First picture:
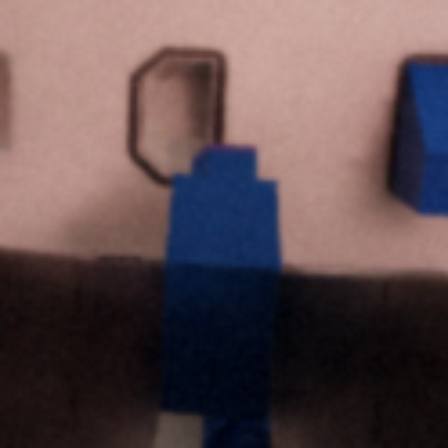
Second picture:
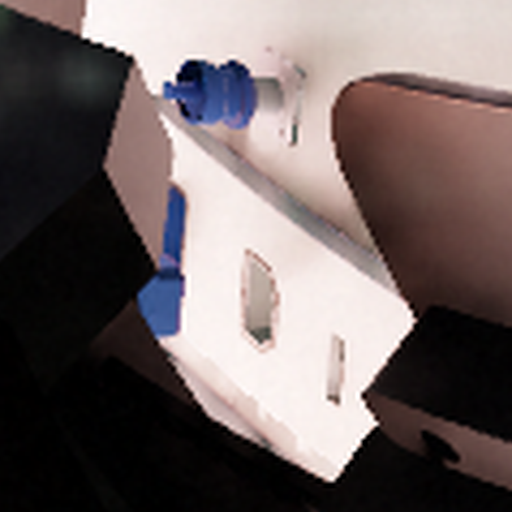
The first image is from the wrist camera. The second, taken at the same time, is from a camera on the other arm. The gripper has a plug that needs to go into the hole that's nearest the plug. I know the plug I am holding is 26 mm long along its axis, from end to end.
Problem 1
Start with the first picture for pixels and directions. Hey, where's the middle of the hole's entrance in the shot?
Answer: [176, 118]
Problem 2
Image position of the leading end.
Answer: [221, 198]
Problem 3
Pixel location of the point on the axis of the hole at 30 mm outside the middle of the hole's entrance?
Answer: [170, 229]
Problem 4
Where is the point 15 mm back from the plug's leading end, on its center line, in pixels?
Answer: [219, 275]
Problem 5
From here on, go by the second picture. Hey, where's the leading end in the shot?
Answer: [172, 298]
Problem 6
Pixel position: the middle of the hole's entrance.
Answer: [259, 305]
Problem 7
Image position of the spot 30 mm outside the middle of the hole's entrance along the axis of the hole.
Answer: [157, 320]
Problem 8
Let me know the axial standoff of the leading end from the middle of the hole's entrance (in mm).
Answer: 21.2
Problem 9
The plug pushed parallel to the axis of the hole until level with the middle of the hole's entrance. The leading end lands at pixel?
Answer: [243, 289]
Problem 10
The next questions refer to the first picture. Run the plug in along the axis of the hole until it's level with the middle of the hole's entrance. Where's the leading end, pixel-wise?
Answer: [218, 124]
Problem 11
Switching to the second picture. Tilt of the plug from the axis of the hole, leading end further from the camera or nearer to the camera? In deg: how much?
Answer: 4 degrees further
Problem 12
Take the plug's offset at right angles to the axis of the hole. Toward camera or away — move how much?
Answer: 5.0 mm toward the camera.
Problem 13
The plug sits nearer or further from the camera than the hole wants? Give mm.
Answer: Further, 5.0 mm.
